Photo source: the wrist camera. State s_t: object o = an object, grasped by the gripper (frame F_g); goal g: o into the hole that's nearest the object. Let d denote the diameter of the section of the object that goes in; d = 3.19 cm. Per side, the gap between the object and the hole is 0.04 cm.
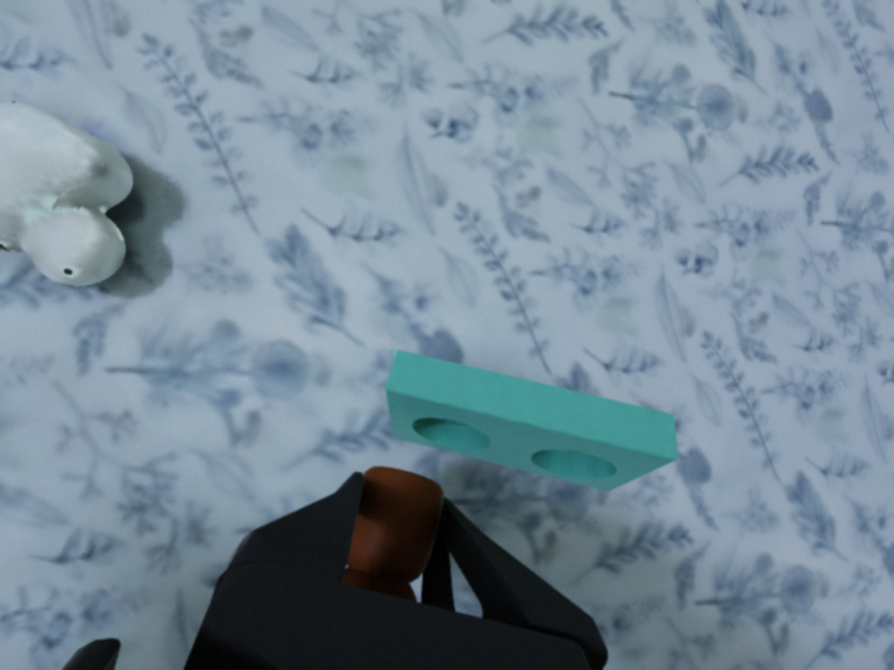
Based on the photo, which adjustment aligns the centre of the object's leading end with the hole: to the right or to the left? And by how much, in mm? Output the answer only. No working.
13.0 mm right
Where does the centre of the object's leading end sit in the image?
x=405, y=478
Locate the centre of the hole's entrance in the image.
x=450, y=434
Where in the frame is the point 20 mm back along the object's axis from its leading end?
x=389, y=536
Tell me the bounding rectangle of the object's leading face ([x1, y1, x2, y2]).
[367, 465, 444, 491]
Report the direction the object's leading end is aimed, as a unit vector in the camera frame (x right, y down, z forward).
[0.22, -0.82, 0.53]
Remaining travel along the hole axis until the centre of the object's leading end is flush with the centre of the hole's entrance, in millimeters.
21.2 mm
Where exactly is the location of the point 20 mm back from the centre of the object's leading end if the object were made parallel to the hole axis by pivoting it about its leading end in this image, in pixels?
x=389, y=536
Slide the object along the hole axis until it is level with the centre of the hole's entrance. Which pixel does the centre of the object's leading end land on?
x=420, y=426
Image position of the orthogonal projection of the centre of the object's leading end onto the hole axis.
x=438, y=488
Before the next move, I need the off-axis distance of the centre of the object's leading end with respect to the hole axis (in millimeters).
13.1
